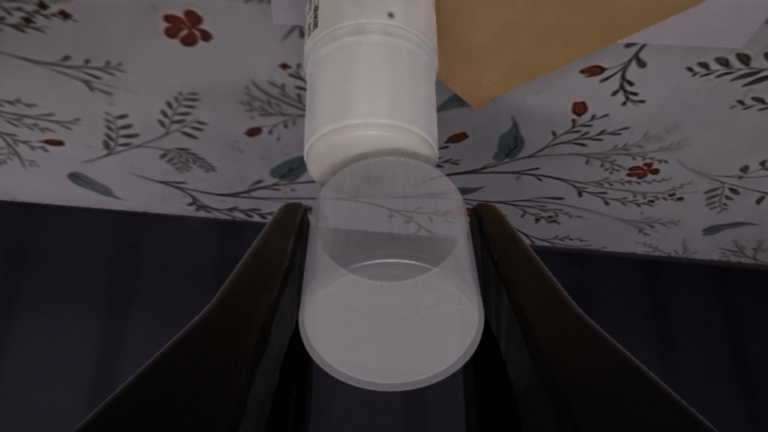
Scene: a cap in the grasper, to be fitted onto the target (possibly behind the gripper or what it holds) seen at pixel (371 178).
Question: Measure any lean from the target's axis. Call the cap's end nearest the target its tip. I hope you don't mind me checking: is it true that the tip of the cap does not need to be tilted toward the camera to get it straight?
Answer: No
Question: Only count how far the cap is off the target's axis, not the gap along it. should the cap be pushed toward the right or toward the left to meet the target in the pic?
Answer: toward the left
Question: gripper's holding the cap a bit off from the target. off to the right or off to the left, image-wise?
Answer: to the right
